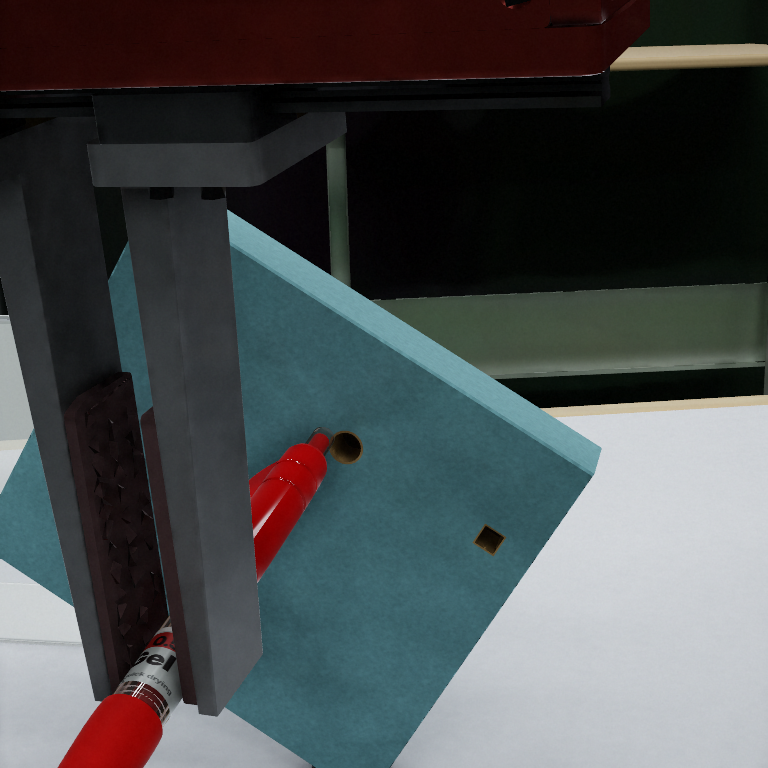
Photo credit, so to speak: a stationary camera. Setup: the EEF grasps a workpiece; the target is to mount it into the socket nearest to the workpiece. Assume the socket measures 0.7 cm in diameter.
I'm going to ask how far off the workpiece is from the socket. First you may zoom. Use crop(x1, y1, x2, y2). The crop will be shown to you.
crop(280, 380, 410, 510)
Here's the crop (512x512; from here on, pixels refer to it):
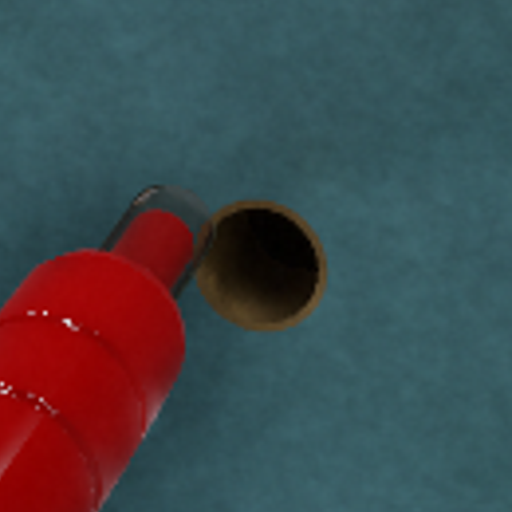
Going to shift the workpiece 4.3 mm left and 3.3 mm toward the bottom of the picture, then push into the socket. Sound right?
Not yet. That move goes the wrong way. Tilt the workpiece's back end 4° right and 13° toward the top of the picture, pivoting on its leading end. Shift the workpiece 4.3 mm right and 3.3 mm toward the bottom of the picture. Then push it straight in.
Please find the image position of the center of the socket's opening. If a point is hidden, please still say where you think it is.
(259, 265)
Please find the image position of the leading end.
(179, 213)
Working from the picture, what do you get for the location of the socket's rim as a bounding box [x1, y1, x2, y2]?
[201, 208, 318, 323]
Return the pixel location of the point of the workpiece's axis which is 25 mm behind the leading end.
(23, 445)
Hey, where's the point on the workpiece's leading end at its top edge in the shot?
(175, 174)
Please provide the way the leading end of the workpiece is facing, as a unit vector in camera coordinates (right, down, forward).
[0.30, -0.47, 0.83]
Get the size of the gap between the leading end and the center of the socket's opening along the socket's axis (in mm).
1.6 mm
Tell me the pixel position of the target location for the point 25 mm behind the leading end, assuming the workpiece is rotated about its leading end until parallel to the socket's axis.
(48, 354)
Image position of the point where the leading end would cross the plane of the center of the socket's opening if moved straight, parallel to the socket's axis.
(186, 205)
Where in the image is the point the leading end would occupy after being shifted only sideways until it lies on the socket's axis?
(252, 274)
